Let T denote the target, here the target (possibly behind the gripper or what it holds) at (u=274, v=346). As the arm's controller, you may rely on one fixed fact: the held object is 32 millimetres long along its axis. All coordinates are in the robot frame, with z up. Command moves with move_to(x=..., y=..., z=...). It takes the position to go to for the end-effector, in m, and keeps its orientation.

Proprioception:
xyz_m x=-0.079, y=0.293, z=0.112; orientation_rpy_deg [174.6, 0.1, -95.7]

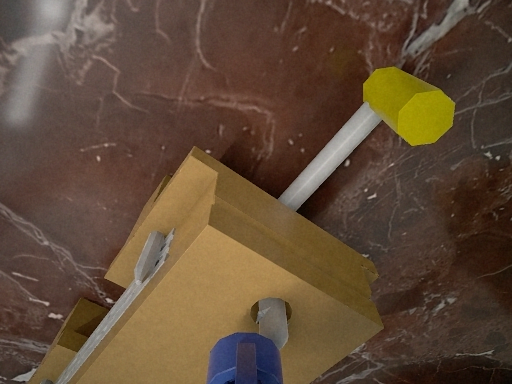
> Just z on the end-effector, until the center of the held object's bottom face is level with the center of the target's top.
move_to(x=-0.079, y=0.293, z=0.108)

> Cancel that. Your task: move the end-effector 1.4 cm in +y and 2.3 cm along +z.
move_to(x=-0.079, y=0.307, z=0.135)
